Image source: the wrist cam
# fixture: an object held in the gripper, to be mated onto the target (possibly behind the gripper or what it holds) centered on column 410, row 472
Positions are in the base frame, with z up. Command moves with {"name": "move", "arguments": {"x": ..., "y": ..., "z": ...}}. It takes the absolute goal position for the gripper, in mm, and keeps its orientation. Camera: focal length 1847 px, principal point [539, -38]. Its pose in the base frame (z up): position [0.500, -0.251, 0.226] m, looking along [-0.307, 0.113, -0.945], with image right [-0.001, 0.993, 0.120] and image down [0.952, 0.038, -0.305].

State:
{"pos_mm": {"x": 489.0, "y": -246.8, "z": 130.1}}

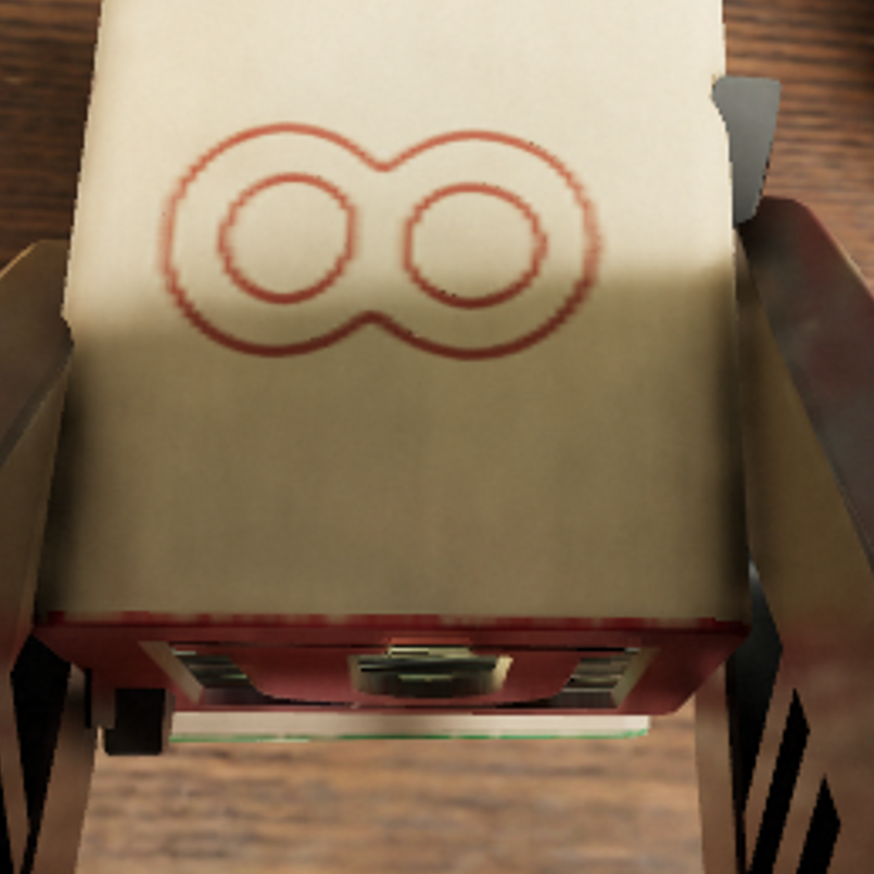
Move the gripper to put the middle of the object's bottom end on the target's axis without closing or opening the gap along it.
{"name": "move", "arguments": {"x": 490.7, "y": -246.5, "z": 130.1}}
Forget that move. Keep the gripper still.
{"name": "move", "arguments": {"x": 489.0, "y": -246.8, "z": 130.1}}
